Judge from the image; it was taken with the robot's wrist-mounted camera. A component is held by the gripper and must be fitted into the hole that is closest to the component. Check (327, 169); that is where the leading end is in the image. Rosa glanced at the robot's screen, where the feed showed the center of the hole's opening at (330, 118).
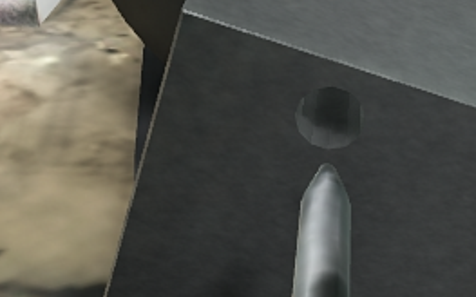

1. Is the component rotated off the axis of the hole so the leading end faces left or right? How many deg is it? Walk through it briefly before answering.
Leading end at (327, 169)
20 mm back along its center line: (323, 255)
If it were straight, that would be at (318, 258)
The difference has a component of 4.4 px right
At about 8.49 px/mm, that's 4.4 / 8.49 = 0.5 mm
Its back end leans asin(0.5 / 20) = 1° that way, so its leading end points left
=> Left, 1°
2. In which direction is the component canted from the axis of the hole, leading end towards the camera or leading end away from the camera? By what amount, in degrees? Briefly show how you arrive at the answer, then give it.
If it were straight, the component would be seen about 32° from end-on
It's seen about 30° from end-on
Its back end leans 32 - 30 = 2° towards the camera, so its leading end points away from the camera
=> Away, 2°
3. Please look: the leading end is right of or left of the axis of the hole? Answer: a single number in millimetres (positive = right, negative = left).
0.3
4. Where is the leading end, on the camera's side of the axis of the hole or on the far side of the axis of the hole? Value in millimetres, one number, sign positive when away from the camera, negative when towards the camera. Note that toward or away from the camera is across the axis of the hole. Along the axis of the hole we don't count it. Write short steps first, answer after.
Leading end at (327, 169), hole at (330, 118)
Gap along the axis ≈ 23.6 mm
Pushed straight in, it lands at (335, 91)
Its miss has a component of 27.0 px towards the camera
Scale that way ≈ 5.59 px/mm
Offset = 27.0 / 5.59 = 4.8 mm
=> -4.8
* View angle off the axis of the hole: 28°
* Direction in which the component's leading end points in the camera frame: [0.04, -0.49, 0.87]
